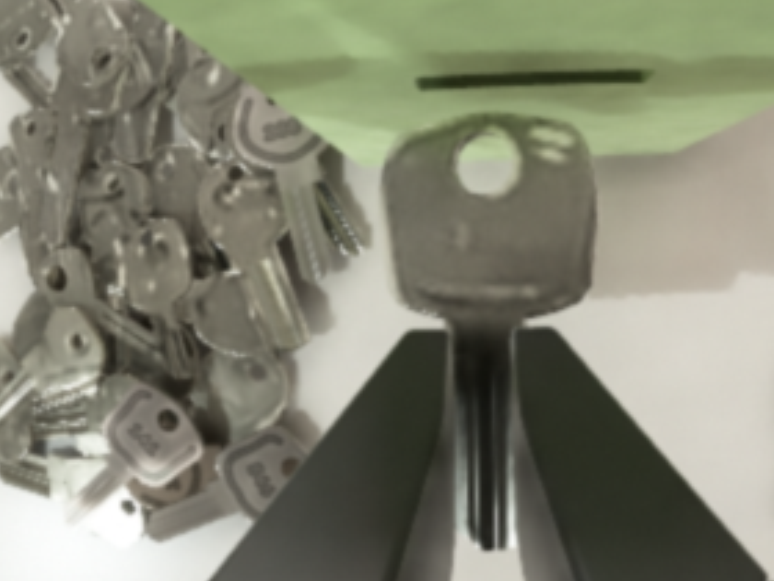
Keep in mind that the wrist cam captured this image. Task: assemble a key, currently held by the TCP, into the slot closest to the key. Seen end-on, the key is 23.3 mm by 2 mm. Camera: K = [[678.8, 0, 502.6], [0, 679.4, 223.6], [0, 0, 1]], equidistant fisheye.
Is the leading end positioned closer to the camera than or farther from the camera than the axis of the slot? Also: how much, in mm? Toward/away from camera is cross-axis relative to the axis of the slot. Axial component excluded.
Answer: 6.6 mm closer
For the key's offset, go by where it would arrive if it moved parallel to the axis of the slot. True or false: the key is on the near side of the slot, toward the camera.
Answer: True
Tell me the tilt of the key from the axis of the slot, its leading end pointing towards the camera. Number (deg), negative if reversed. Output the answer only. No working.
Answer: -2
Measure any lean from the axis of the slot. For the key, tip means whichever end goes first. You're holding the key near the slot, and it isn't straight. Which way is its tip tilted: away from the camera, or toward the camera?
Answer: away
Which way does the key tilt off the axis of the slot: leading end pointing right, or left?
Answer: right
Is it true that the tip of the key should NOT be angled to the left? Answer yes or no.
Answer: no
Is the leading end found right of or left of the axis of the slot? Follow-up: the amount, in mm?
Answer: 5.9 mm left
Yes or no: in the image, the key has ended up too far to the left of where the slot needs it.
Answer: Yes
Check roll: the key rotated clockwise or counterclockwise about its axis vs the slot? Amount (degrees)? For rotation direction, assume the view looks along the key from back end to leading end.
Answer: 15° counterclockwise
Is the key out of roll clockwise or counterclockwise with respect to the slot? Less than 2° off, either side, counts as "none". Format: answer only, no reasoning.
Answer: counterclockwise
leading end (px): (483, 113)
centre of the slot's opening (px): (535, 79)
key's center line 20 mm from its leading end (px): (487, 304)
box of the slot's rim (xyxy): [413, 69, 658, 90]
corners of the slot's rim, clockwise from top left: (413, 77), (658, 69), (644, 82), (417, 90)
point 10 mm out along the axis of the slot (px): (540, 164)
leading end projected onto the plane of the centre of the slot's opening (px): (481, 67)
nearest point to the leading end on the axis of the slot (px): (538, 121)
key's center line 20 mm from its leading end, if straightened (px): (493, 304)
